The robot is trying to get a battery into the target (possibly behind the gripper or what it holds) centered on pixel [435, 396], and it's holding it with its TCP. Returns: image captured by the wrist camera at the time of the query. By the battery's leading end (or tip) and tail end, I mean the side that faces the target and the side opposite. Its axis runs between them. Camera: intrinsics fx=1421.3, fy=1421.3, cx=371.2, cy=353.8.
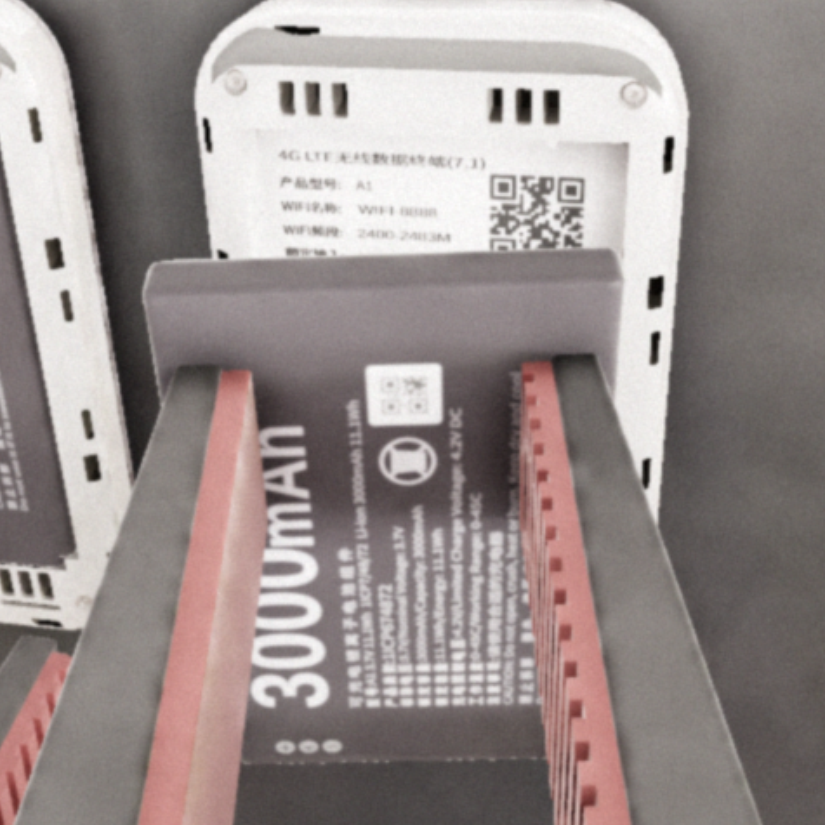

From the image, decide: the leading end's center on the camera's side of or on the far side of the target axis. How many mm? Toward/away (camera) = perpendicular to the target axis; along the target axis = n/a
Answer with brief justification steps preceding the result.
Leading end at (394, 518), target at (435, 396)
Gap along the axis ≈ 31.5 mm
Pushed straight in, it lands at (437, 379)
Its miss has a component of 16.7 px towards the camera
Scale that way ≈ 6.0 px/mm
Offset = 16.7 / 6.0 = 2.8 mm
Final answer: Camera's side, 2.8 mm
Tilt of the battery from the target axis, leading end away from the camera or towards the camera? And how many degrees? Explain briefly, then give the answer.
Leading end at (394, 518)
10 mm back along its center line: (394, 579)
If it were straight, that would be at (377, 572)
The difference has a component of 3.6 px away from the camera
At about 6.64 px/mm, that's 3.6 / 6.64 = 0.5 mm
Its tail end leans asin(0.5 / 10) = 3° that way, so its leading end points towards the camera
Final answer: Towards, 3°
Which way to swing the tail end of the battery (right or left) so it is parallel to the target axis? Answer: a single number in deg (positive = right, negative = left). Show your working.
Leading end at (394, 518)
10 mm back along its center line: (394, 579)
If it were straight, that would be at (377, 572)
The difference has a component of 18.6 px right
At about 8.81 px/mm, that's 18.6 / 8.81 = 2.1 mm
Its tail end leans asin(2.1 / 10) = 12° that way, so its leading end points left
Final answer: -12
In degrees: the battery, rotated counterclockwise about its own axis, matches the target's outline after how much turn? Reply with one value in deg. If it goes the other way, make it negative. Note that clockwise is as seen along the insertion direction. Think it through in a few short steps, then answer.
Across its leading end, its midline runs from (191, 523) to (598, 513)
Matched to the target, that would run from (191, 525) to (598, 511)
So it's rolled about 1° clockwise
Final answer: 1
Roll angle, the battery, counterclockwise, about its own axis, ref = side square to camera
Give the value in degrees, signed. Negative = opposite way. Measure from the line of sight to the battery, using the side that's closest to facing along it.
1
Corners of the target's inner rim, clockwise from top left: (236, 123), (633, 138), (605, 629), (281, 595)
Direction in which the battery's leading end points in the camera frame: [0.01, -0.61, 0.80]
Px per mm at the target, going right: 7.2
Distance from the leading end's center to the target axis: 2.8 mm
